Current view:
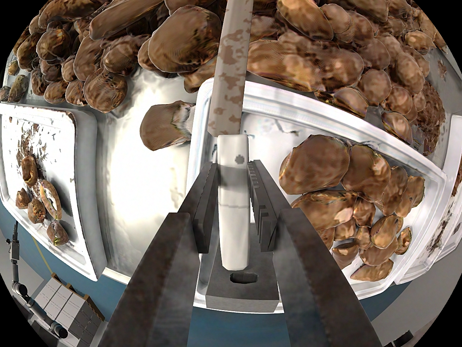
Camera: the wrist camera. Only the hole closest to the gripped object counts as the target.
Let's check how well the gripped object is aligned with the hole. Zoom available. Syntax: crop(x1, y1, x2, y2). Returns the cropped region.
crop(170, 180, 290, 300)
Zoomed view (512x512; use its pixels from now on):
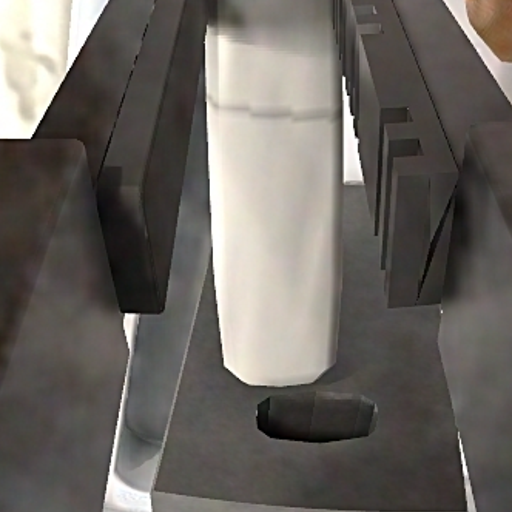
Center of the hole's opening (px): [318, 416]
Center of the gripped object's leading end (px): [280, 377]
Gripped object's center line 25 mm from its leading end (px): [279, 276]
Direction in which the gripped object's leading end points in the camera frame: [0.02, 0.95, 0.30]
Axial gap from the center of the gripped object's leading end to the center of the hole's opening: 0.011 m
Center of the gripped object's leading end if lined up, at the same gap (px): [323, 382]
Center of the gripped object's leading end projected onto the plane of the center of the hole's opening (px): [276, 412]
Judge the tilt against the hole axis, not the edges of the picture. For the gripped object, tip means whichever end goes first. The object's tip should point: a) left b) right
a
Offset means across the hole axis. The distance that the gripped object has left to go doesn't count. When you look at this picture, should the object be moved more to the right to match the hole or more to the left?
right
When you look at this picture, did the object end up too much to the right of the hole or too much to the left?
left
